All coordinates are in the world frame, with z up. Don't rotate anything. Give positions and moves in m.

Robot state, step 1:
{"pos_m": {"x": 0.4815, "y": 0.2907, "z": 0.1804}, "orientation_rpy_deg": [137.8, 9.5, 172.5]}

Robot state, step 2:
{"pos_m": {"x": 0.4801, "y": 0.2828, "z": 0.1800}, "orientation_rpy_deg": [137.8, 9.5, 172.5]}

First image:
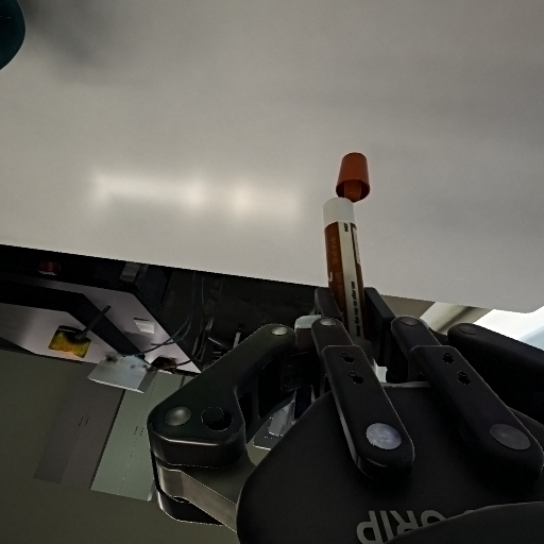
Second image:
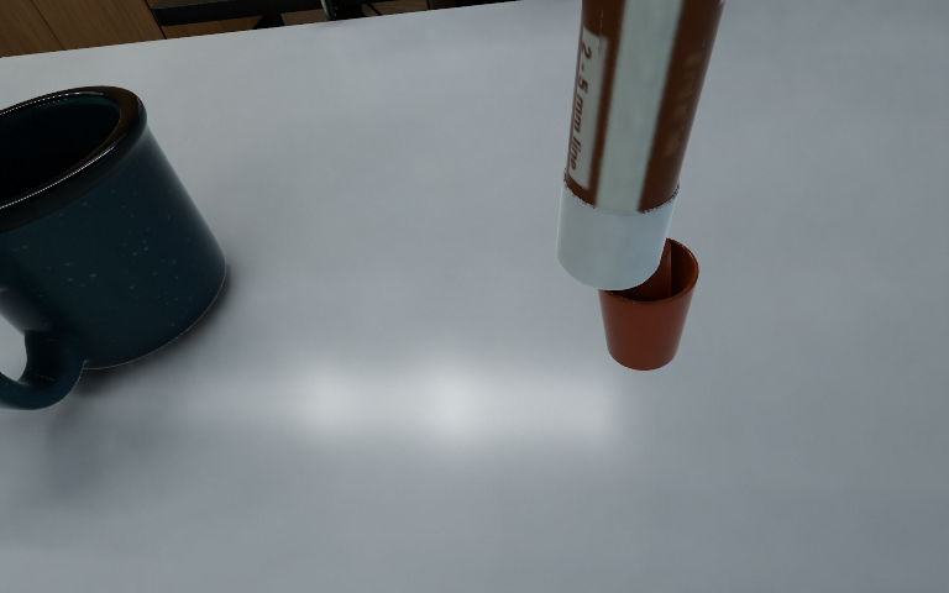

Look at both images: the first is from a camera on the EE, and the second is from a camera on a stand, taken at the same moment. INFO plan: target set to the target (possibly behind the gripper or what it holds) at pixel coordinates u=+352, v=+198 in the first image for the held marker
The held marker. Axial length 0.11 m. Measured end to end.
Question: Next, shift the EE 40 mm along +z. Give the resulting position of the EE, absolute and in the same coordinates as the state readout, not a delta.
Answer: {"x": 0.4801, "y": 0.2828, "z": 0.2200}
